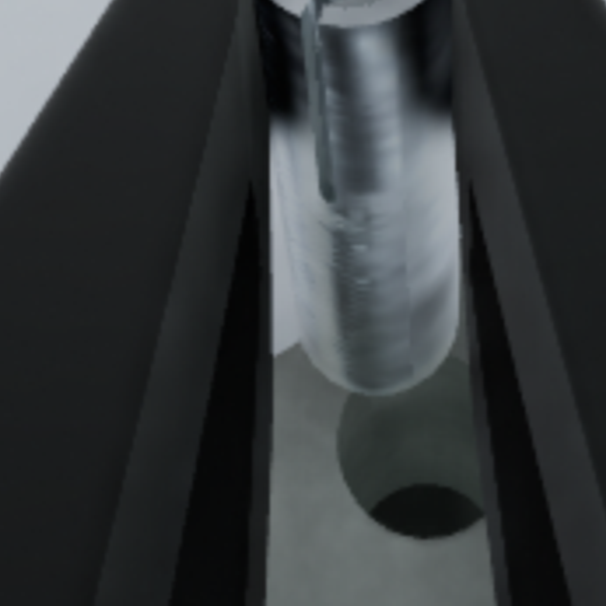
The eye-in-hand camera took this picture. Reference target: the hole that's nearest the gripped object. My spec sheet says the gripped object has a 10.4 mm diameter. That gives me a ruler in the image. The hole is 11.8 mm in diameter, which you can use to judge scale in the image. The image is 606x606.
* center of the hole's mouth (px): [424, 441]
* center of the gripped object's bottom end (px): [377, 308]
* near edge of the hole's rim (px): [429, 539]
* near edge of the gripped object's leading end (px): [380, 395]
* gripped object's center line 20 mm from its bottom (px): [366, 171]
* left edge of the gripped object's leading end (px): [295, 312]
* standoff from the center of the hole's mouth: 14.3 mm
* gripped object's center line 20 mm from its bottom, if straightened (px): [368, 171]
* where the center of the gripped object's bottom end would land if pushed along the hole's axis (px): [382, 390]

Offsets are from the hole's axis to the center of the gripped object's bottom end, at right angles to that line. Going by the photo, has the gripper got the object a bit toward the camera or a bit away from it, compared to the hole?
A bit away from the camera, 3.4 mm.

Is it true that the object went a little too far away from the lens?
Yes
